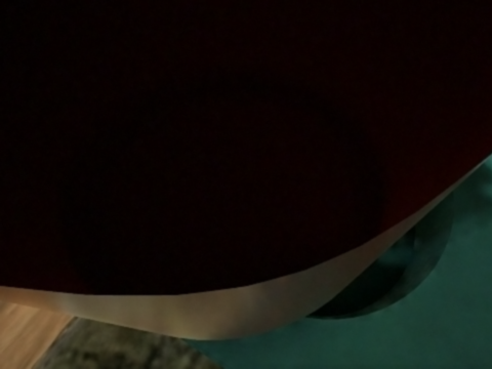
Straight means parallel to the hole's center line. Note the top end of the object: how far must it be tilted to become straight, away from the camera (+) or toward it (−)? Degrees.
-5°

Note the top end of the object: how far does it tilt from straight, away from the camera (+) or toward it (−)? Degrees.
5°

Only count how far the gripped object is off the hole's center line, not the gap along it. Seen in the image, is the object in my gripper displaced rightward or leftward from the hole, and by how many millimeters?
Leftward, 22.9 mm

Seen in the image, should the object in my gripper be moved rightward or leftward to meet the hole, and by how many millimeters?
Rightward, 22.9 mm

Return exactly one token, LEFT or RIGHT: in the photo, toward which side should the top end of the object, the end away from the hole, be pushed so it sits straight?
LEFT

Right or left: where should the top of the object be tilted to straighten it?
left
